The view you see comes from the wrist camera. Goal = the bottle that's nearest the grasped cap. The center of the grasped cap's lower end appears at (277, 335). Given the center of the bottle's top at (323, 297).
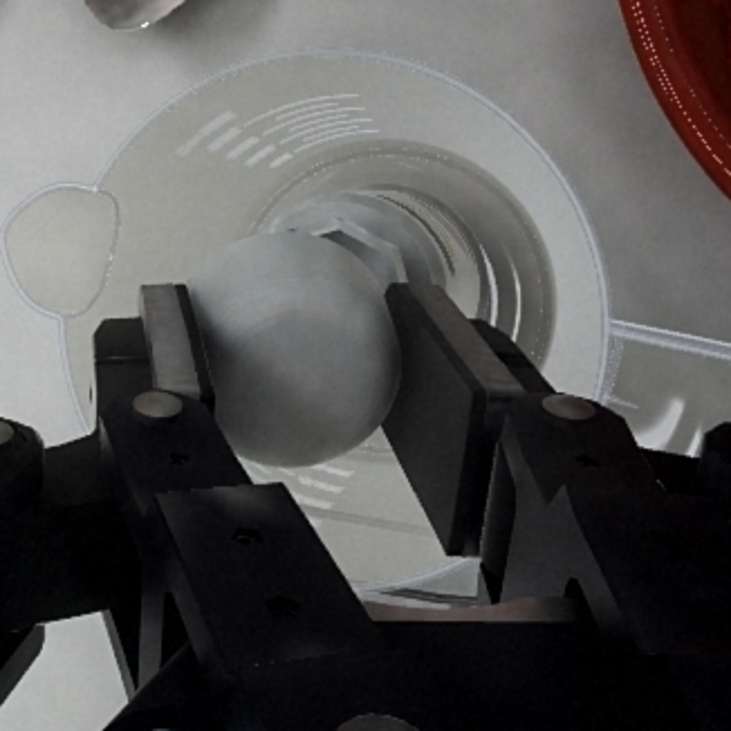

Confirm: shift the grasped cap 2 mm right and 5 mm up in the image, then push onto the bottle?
Not yet. Tilt the grasped cap's back end 21° left and 20° up in the image, pivoting on its leading end. Then make that move, and slide it straight on.
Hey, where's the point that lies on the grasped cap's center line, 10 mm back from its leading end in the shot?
(290, 365)
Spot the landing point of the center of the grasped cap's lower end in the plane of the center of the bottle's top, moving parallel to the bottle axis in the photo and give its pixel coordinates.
(311, 326)
